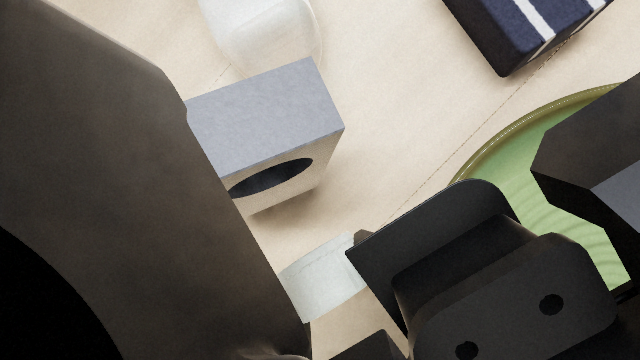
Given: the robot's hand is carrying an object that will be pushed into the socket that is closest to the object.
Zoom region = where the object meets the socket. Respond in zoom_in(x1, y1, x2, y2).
zoom_in(160, 120, 400, 360)
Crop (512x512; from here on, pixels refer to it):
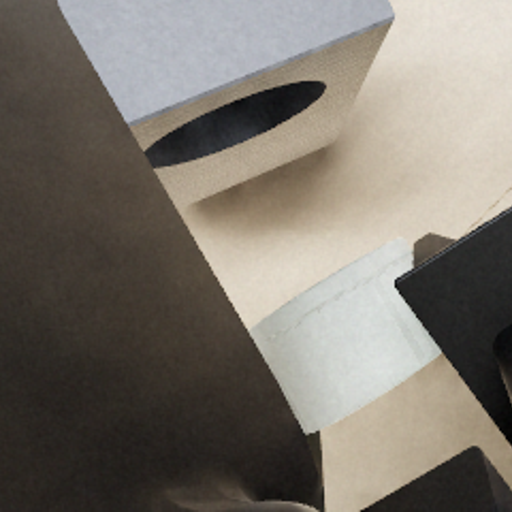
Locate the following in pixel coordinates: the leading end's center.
(325, 285)
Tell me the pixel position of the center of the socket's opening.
(234, 126)
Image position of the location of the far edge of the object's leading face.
(327, 289)
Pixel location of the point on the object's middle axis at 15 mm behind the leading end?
(370, 362)
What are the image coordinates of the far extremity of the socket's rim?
(243, 142)
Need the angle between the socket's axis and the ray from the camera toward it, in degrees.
78 deg
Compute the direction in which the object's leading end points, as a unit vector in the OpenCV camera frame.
[-0.52, -0.82, 0.23]
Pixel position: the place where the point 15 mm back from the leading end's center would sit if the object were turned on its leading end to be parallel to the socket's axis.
(360, 366)
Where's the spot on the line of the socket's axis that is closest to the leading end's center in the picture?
(307, 293)
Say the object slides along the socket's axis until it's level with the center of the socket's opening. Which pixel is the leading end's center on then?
(252, 118)
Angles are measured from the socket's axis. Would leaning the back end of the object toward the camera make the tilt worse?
Yes
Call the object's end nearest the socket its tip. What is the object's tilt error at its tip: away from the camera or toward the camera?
The tip is off by 6° away from the camera.
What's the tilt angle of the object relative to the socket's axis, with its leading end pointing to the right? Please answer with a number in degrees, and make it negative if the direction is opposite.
-7
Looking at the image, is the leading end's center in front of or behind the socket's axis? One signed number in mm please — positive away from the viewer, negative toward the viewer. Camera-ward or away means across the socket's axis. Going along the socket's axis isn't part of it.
-1
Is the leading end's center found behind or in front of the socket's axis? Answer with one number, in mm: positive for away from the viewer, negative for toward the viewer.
-1
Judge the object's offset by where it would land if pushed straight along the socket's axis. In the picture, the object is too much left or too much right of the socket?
Too much right
